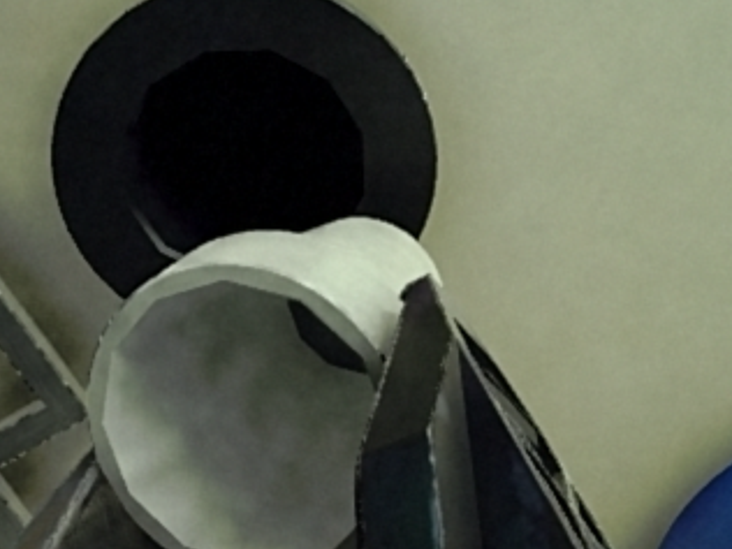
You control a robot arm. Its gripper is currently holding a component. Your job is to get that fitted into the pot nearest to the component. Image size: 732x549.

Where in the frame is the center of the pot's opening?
(242, 167)
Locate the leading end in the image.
(364, 297)
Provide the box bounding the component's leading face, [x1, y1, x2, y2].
[285, 216, 446, 375]
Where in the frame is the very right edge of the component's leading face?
(446, 308)
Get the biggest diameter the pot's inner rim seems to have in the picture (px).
236 px
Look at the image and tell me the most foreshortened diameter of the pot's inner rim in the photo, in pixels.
221 px
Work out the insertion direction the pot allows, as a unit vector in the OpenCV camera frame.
[0.07, -0.35, 0.93]
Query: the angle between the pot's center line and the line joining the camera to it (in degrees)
19.4°
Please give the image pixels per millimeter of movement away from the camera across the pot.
7.3
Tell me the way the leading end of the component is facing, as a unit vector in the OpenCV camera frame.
[0.36, -0.22, 0.90]
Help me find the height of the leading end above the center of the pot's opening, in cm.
1.32 cm
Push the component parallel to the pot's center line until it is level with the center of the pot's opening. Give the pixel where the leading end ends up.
(361, 255)
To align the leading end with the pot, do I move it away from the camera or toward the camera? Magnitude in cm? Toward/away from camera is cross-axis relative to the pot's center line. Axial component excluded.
toward, 1.15 cm
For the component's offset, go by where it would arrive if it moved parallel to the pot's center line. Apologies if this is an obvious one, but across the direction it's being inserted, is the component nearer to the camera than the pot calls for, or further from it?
further
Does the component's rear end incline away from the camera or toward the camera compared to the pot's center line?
toward
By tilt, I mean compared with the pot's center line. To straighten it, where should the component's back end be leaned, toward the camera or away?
It should be leaned away from the camera.
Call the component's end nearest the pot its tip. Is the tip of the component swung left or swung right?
It's swung right.
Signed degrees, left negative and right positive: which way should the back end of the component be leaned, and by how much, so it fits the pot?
+17.2°
